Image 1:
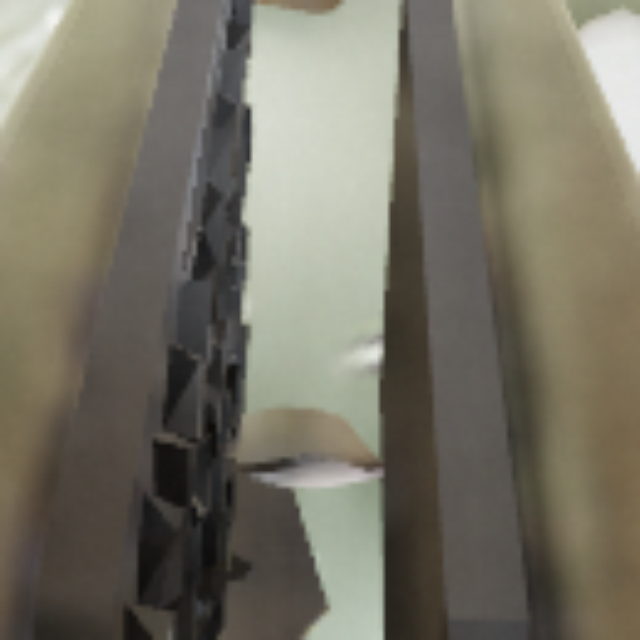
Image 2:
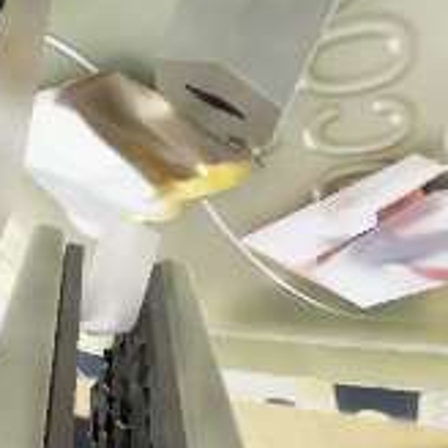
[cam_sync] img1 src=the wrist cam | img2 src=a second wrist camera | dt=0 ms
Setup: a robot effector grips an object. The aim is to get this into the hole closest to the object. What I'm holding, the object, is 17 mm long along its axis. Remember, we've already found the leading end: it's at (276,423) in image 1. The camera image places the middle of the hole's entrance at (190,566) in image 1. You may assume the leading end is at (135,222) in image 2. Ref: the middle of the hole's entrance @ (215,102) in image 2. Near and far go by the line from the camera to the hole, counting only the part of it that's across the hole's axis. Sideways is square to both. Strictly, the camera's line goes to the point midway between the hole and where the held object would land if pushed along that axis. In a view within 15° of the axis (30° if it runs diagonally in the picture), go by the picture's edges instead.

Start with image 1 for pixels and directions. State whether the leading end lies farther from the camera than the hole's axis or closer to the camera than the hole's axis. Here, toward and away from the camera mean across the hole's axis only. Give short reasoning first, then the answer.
Image 1: leading end at (276,423), hole at (190,566)
Image 2: leading end at (135,222), hole at (215,102)
Let g be the gap along the axis, d the offset away from image 1's camera, and s the offset to the right in image 1
s ≈ 0.2 mm
In image 1 it looks 9.2 mm out along the axis: 0.33 g + 0.95 d = 9.2
In image 2 it looks 16.4 mm out along the axis: 0.92 g + 0.33 d - 0.23 s = 16.4
Solving: g = 16.5 mm, d = 4.0 mm
Answer: farther

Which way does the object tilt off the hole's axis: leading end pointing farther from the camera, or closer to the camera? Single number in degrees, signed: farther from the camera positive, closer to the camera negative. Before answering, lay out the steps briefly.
Leading end at (276,423)
10 mm back along its center line: (300,451)
If it were straight, that would be at (317,352)
The difference has a component of 83.8 px closer to the camera
At about 18.13 px/mm, that's 83.8 / 18.13 = 4.6 mm
Its rear end leans asin(4.6 / 10) = 27° that way, so its leading end points farther from the camera
Answer: 27

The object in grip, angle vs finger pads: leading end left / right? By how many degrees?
left, 8°
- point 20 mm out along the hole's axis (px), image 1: (251,458)
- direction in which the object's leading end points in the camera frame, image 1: [-0.16, -0.07, 0.98]
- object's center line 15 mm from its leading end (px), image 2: (103,322)
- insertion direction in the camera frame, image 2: [0.43, -0.90, 0.04]
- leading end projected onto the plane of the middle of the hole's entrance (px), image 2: (192,103)
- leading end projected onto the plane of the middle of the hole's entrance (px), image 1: (223,516)

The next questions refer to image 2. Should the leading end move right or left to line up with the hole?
right

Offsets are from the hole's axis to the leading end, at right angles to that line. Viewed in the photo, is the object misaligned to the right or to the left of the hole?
Left
